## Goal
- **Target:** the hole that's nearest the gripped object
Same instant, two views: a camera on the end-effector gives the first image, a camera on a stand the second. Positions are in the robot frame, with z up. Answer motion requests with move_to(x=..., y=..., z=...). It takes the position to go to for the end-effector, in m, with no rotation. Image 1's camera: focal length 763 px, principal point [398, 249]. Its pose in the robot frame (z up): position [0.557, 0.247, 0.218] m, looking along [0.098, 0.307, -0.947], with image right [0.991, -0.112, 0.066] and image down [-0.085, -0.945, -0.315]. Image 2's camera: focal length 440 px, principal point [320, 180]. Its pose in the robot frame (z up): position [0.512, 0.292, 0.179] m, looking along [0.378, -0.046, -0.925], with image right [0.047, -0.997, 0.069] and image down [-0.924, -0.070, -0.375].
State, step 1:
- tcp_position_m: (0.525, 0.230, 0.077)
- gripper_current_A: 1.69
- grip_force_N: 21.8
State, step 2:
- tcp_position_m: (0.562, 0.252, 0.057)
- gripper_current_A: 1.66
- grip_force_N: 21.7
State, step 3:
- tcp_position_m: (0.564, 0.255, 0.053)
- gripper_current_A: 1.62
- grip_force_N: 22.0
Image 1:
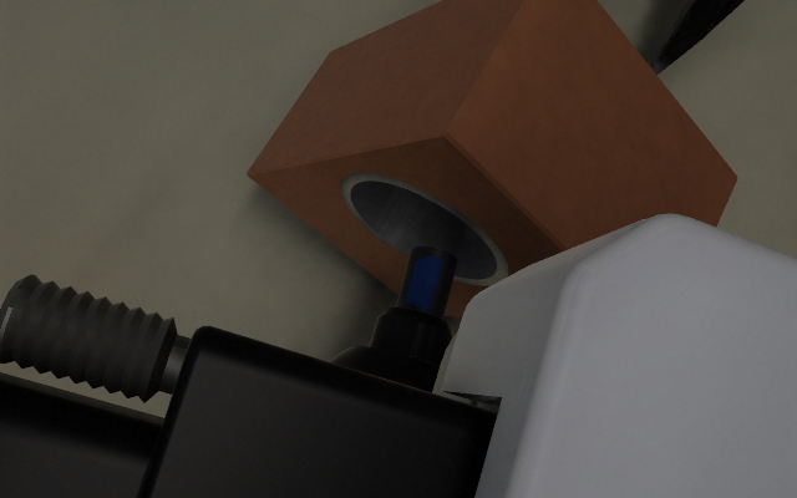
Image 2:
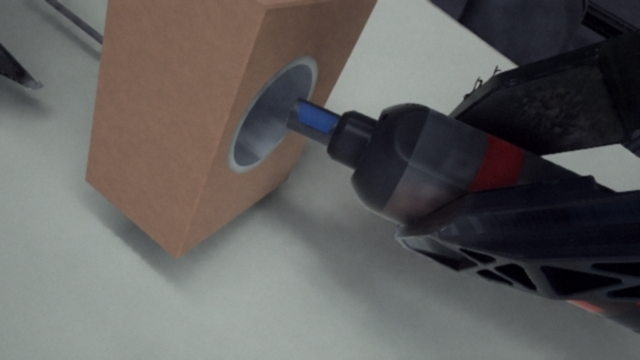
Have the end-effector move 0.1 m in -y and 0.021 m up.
move_to(x=0.564, y=0.155, z=0.074)
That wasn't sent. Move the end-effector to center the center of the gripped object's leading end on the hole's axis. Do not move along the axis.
move_to(x=0.560, y=0.258, z=0.053)
